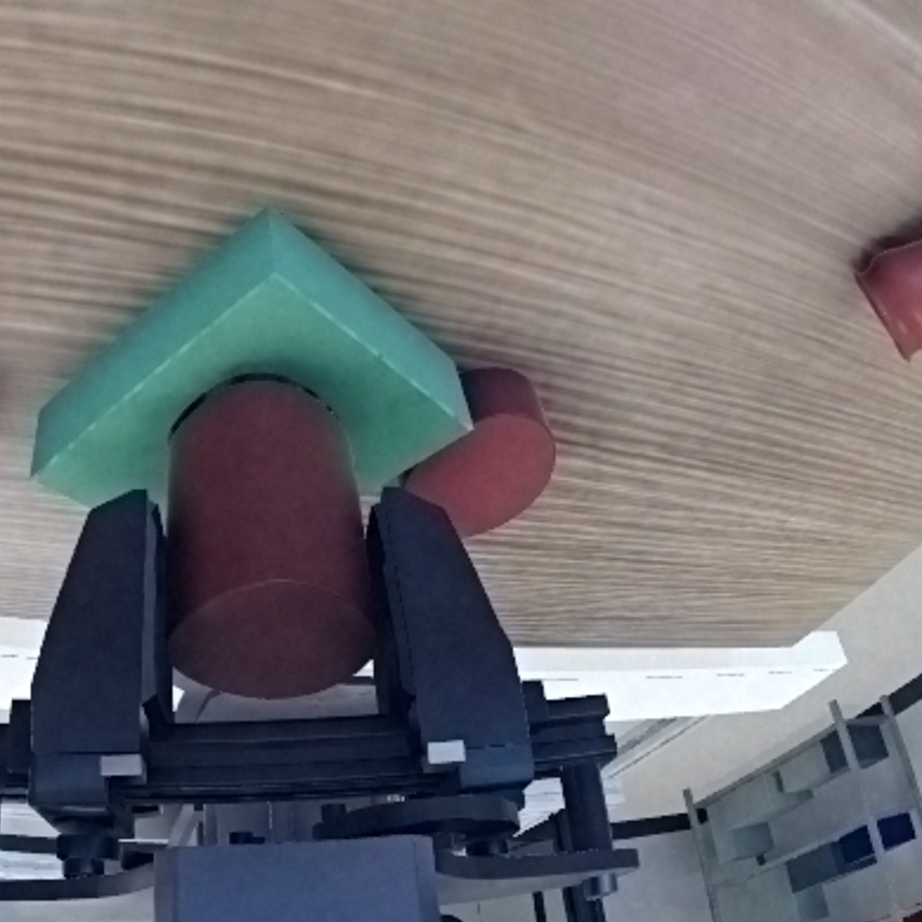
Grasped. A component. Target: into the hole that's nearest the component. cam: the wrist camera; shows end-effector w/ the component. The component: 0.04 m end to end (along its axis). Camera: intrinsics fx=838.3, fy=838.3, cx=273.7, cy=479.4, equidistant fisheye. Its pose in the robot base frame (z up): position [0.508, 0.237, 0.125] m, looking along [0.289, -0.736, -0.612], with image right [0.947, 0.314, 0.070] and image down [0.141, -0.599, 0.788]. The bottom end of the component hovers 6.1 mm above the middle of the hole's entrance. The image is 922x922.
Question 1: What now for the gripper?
Move the component 1 mm to the left and 6 mm further from the camera. Then push it straight in.

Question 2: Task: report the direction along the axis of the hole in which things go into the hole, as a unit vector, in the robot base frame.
[0.00, 0.00, -1.00]

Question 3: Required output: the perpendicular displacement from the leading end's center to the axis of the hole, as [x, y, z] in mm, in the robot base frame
[1.6, -5.9, 0.0]

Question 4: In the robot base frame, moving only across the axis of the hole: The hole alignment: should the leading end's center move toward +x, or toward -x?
+x

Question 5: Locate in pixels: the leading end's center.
(263, 455)

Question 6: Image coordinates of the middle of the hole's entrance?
(260, 451)

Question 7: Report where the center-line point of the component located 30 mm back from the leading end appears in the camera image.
(276, 594)

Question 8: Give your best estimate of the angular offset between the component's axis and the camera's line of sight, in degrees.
50°

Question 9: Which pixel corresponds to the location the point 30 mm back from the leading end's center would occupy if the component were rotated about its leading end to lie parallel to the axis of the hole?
(275, 595)

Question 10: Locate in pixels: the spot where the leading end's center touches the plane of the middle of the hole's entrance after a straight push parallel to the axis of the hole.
(261, 430)

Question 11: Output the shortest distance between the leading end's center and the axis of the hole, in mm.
6 mm
